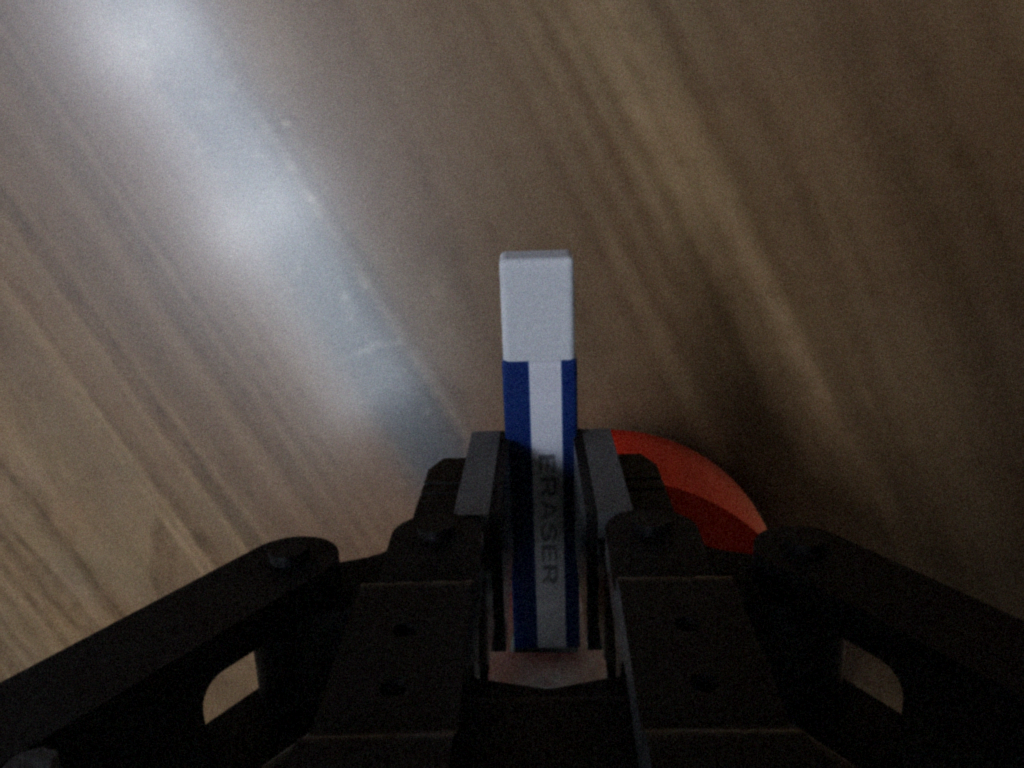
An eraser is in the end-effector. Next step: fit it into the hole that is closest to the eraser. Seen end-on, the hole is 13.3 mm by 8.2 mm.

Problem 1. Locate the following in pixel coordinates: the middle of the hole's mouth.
(544, 641)

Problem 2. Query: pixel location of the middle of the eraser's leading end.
(546, 636)

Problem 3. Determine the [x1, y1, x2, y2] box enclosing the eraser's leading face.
[514, 624, 580, 649]

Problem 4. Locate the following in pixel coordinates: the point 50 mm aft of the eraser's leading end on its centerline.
(540, 397)

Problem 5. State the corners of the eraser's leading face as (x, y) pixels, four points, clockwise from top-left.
(514, 625), (577, 624), (580, 648), (514, 649)

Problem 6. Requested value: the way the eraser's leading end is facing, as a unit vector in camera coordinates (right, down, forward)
[0.04, 0.93, 0.37]

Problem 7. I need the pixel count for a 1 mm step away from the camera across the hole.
2.6

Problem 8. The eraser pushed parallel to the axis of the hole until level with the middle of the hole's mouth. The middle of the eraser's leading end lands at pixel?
(547, 652)

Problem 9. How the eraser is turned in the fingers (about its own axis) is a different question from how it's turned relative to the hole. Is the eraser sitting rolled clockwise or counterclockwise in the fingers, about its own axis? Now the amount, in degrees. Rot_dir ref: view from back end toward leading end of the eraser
counterclockwise, 0.4°

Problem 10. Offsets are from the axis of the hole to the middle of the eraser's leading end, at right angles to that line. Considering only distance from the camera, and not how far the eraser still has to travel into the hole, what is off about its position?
It is too close to the camera

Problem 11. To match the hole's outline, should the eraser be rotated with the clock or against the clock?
with

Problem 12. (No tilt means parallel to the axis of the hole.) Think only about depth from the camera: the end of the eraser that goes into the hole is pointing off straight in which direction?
Away from the camera

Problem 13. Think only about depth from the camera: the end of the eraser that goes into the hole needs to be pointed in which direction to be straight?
Toward the camera
